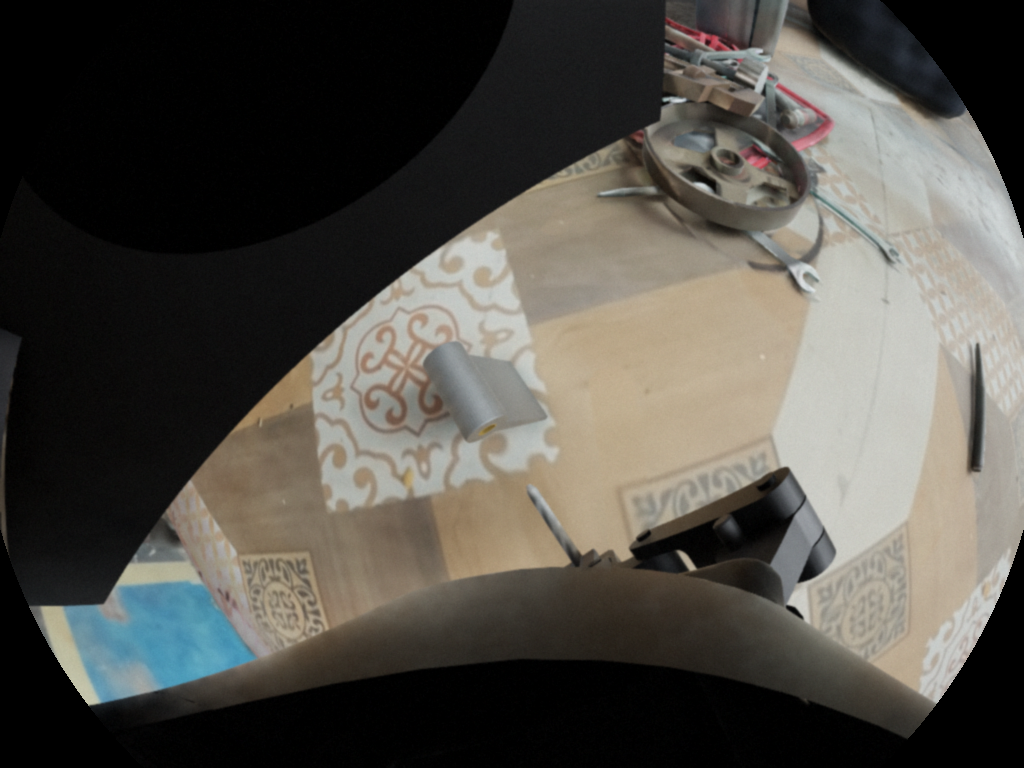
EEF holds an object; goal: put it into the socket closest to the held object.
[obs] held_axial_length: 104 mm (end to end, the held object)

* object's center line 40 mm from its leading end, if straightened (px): (575, 556)
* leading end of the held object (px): (528, 485)
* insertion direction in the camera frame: [-0.53, -0.79, 0.31]
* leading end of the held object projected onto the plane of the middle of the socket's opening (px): (491, 427)
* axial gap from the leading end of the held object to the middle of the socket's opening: 32.7 mm

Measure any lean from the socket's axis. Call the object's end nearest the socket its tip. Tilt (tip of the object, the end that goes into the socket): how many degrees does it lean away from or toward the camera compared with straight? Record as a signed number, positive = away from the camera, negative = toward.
5°

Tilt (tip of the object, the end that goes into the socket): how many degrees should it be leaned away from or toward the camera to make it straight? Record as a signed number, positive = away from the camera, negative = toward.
-5°
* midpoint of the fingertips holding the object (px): (589, 581)
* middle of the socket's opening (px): (487, 429)
